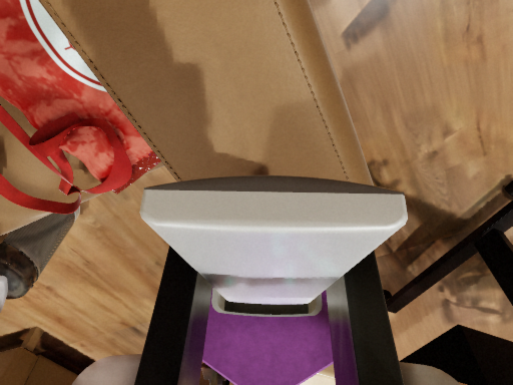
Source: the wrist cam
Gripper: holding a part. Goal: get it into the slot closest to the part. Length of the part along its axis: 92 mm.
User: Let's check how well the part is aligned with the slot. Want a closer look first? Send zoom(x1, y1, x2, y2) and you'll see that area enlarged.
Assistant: zoom(150, 100, 420, 370)
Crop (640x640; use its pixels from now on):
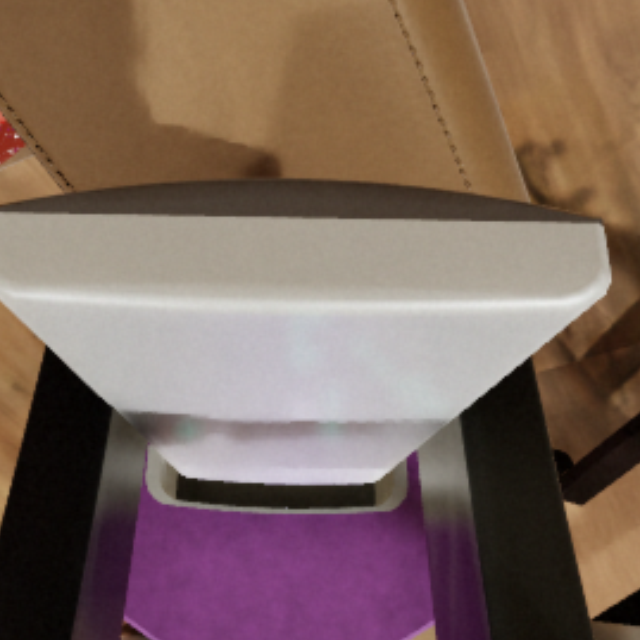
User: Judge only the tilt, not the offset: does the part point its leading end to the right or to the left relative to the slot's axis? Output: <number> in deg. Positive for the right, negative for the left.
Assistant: 0
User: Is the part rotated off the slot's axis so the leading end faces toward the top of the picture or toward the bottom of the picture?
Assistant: up
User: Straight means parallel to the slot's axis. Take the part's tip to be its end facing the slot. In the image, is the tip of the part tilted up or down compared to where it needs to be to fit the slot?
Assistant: up
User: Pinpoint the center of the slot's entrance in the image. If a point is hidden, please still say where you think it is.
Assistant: [276, 467]
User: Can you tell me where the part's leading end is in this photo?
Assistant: [279, 458]
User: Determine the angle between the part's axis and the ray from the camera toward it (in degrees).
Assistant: 7 degrees
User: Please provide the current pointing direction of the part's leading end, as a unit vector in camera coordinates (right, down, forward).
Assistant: [0.03, 0.39, 0.92]
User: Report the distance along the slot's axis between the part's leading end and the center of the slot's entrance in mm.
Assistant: Unclear when looking along the axis: roughly 1 to 15 mm. A side view would settle it.
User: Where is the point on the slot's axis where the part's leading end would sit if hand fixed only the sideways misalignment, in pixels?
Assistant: [276, 461]
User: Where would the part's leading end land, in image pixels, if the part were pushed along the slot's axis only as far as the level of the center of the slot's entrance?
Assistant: [279, 464]
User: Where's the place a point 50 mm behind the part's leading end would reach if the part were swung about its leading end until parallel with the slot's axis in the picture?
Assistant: [284, 371]
